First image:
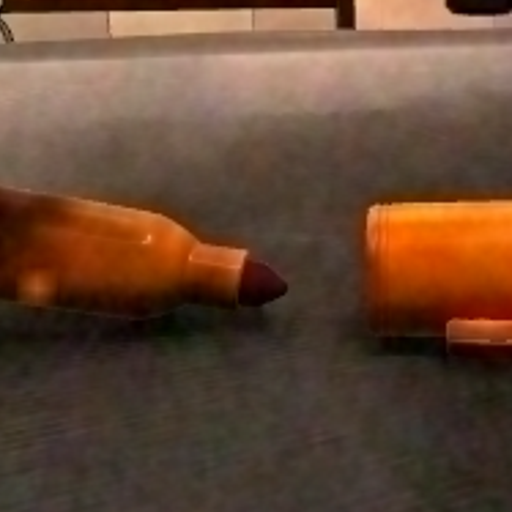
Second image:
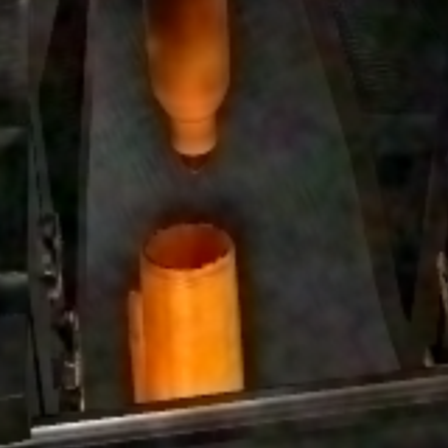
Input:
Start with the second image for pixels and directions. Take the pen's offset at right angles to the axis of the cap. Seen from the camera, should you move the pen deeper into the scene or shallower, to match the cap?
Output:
Shallower
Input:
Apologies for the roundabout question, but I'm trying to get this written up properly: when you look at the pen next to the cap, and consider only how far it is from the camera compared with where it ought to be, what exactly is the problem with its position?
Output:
It's too far from the camera
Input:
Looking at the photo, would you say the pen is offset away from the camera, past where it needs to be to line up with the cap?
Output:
Yes
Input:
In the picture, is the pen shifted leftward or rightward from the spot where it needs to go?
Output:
It's shifted rightward.
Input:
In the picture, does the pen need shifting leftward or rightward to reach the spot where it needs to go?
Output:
It needs shifting leftward.
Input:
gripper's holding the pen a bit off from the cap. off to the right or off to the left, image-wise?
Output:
to the right
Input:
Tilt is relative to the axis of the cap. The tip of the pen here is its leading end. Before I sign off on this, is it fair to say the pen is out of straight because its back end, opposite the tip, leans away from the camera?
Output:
No
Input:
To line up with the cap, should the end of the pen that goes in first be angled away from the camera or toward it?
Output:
toward
